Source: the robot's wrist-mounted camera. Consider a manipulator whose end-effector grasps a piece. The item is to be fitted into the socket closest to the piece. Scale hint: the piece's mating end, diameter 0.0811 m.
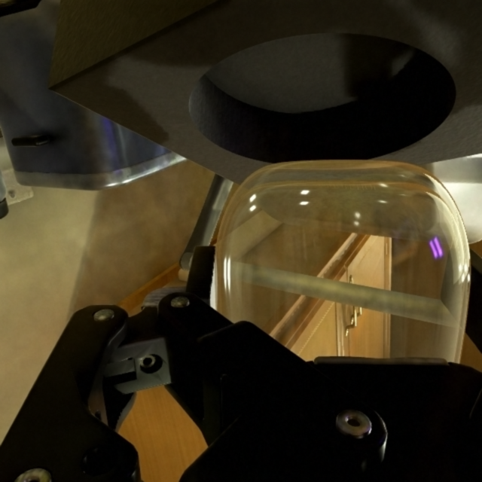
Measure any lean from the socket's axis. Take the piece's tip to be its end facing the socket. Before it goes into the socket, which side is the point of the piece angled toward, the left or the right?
It's angled toward the right.
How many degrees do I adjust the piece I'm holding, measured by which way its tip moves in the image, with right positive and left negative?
-1.6°
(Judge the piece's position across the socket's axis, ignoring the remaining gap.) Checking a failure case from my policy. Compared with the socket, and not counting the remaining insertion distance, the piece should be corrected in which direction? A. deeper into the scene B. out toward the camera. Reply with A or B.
B
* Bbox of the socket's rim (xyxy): [189, 32, 455, 165]
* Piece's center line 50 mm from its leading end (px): [334, 309]
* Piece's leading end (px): [338, 164]
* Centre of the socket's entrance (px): [315, 117]
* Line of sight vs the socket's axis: 62.1 deg
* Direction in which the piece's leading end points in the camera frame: [0.01, -1.00, -0.10]
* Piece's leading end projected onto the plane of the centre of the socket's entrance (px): [337, 125]
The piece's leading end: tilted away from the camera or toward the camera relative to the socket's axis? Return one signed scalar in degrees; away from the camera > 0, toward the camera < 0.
-18.0
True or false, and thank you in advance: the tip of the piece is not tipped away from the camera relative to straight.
True
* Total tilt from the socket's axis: 18.1 deg
